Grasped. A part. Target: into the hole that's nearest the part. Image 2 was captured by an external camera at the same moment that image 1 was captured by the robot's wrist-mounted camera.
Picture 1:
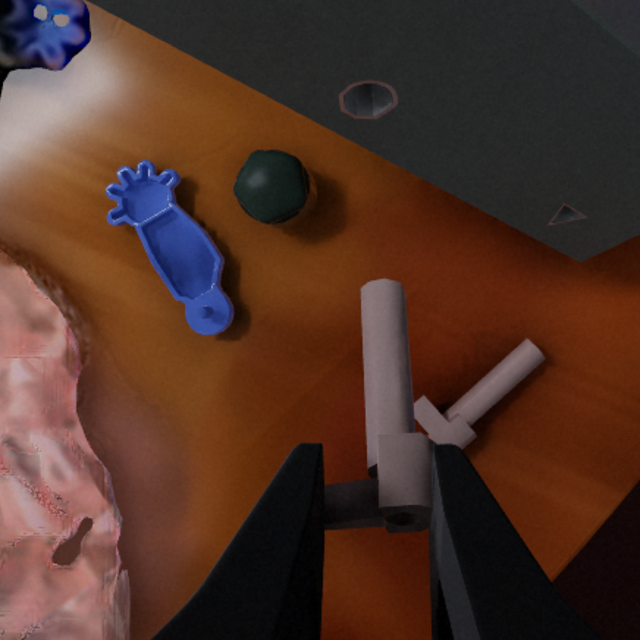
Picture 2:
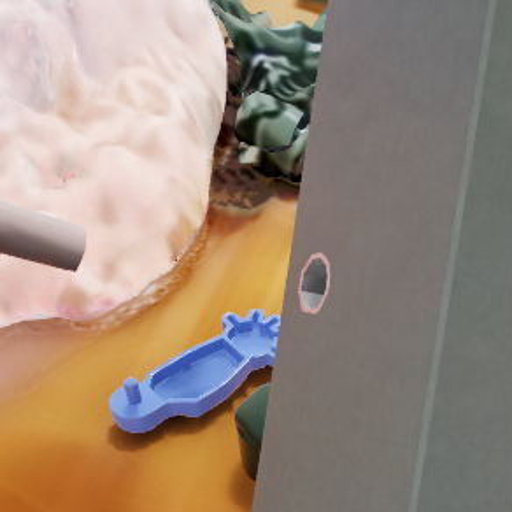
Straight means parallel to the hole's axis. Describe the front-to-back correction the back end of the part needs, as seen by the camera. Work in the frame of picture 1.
Leaning away from the camera
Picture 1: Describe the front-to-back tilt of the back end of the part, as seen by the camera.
Leaning toward the camera
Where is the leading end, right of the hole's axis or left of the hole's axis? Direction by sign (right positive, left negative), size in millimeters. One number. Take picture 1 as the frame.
0.1
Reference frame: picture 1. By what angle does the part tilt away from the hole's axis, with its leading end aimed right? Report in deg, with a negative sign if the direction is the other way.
1.0
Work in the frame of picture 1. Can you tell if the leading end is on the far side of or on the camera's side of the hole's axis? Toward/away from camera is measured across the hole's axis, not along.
far side
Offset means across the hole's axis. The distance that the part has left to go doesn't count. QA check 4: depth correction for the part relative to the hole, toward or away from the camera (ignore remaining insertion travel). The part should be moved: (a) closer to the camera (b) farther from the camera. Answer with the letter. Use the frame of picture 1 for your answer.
a
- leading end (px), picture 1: [382, 291]
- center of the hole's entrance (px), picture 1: [367, 100]
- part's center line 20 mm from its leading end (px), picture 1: [389, 422]
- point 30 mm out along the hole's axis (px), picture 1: [380, 267]
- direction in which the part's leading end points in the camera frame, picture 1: [-0.05, -0.79, 0.61]
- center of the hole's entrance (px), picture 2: [313, 283]
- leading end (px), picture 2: [76, 250]
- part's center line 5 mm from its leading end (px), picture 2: [34, 238]
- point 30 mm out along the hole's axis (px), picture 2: [103, 239]
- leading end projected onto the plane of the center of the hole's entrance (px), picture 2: [306, 296]
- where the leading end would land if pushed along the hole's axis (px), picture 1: [369, 111]
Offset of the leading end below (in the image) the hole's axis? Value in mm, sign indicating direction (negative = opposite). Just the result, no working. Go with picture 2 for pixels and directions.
2.1
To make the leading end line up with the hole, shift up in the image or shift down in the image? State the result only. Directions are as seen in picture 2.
up
